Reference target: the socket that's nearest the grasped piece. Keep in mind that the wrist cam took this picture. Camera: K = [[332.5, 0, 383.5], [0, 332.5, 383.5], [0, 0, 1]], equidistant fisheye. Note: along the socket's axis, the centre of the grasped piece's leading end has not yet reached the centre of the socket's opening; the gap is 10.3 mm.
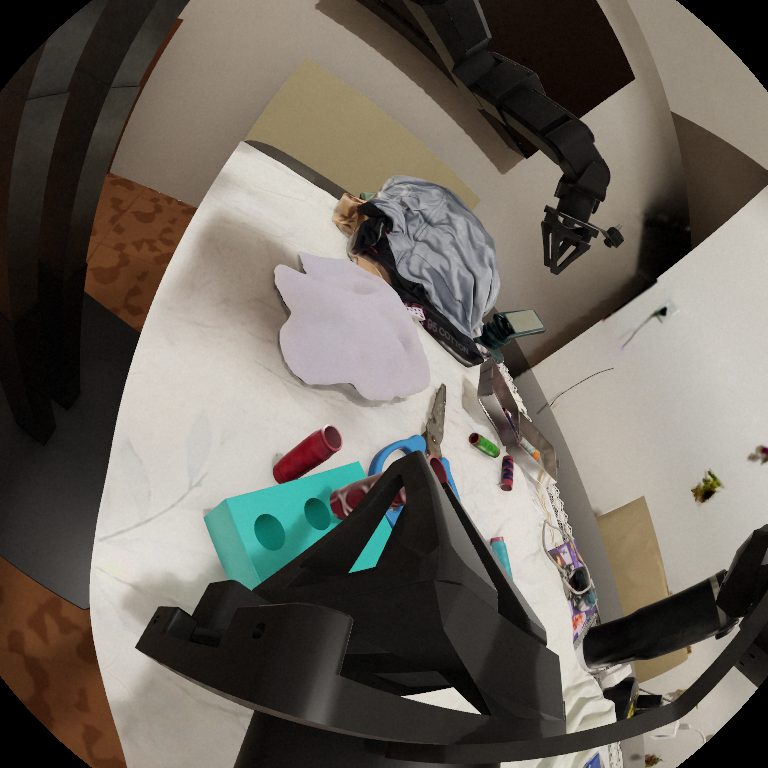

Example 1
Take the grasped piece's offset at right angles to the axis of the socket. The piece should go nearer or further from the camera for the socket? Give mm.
Nearer, 6.8 mm.
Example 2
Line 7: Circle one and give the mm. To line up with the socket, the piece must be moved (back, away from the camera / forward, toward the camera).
Forward, toward the camera, 6.8 mm
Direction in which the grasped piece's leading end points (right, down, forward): [-0.74, 0.43, 0.52]
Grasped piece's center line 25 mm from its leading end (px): (377, 493)
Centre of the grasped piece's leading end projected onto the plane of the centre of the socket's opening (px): (327, 510)
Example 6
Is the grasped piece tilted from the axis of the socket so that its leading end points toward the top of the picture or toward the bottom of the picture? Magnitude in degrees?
6 degrees up
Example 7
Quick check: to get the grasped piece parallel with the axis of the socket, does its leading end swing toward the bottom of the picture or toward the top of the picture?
Down
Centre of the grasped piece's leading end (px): (339, 505)
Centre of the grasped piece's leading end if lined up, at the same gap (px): (329, 508)
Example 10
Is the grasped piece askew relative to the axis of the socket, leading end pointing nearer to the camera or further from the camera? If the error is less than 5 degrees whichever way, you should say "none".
none
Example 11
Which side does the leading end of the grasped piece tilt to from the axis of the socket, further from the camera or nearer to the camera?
Nearer
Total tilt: 7 degrees
